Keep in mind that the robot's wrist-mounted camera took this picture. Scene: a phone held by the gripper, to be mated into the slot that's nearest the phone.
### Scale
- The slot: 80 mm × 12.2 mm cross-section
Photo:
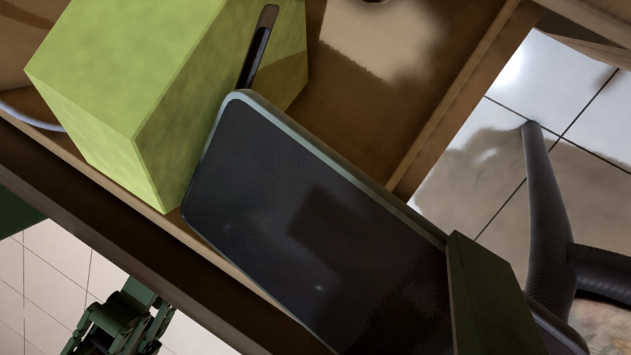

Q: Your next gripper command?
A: Swing the phone's rear end 5° toward the top of the picture and 3° further from the camera, pivoting on its leading end. Shift the phone 27 mm toward the top of the picture and 4 mm further from the camera. Then push it straight in.
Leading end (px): (206, 152)
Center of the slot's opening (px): (236, 105)
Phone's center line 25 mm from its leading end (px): (246, 184)
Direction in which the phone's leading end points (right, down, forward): [-0.79, -0.59, 0.17]
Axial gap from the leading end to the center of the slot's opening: 2 mm
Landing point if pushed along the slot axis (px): (202, 150)
